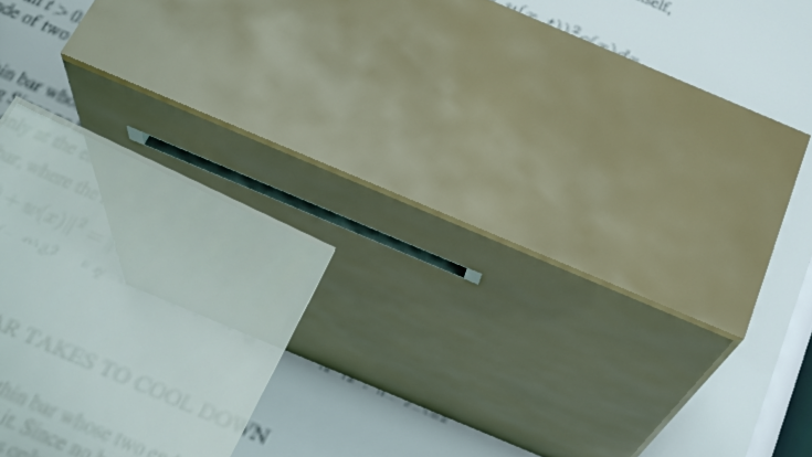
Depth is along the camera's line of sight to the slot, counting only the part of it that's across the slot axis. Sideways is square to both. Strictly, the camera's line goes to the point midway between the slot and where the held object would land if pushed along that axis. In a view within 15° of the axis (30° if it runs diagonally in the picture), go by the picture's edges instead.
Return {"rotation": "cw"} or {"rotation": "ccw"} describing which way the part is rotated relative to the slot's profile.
{"rotation": "cw"}
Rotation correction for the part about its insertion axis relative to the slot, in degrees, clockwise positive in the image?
-6
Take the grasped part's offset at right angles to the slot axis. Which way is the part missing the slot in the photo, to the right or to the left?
It's missing it to the left.
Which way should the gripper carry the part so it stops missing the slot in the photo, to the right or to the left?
It should carry it to the right.
